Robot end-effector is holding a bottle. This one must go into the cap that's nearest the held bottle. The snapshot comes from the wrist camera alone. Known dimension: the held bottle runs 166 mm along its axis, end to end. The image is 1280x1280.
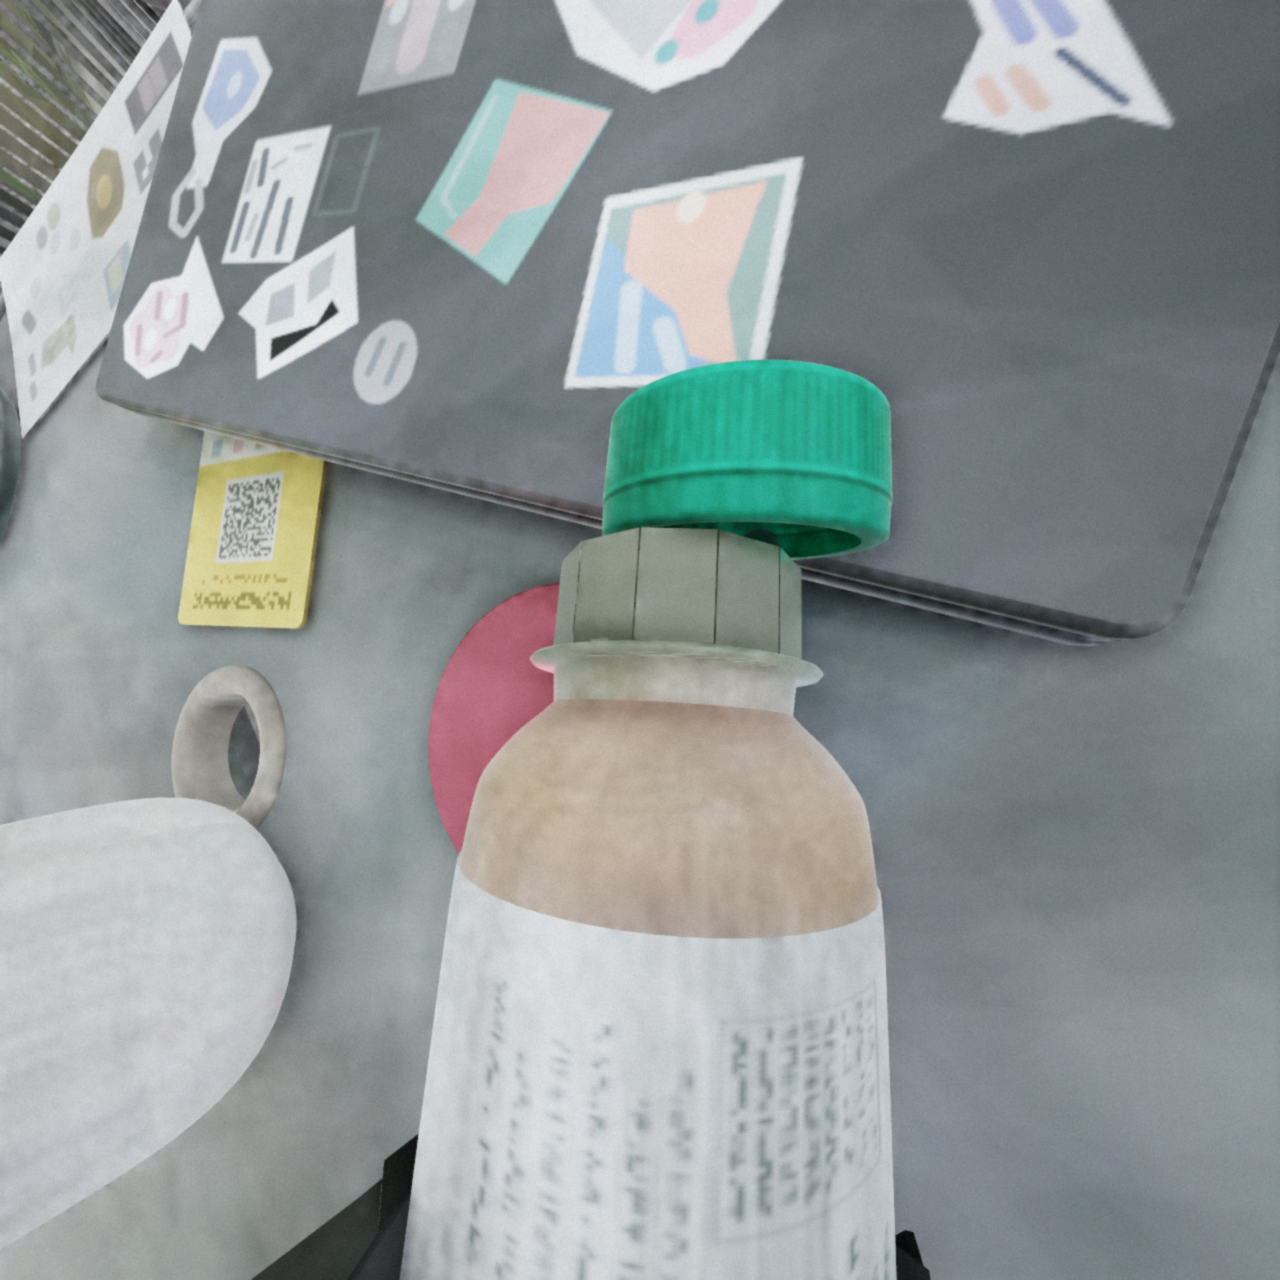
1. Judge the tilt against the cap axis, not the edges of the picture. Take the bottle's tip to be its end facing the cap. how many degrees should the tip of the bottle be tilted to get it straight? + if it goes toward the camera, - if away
+14°

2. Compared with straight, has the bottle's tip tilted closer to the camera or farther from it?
Farther from the camera.

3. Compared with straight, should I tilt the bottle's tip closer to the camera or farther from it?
Closer to the camera.

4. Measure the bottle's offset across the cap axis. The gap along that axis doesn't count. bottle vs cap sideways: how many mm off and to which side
8.5 mm, left
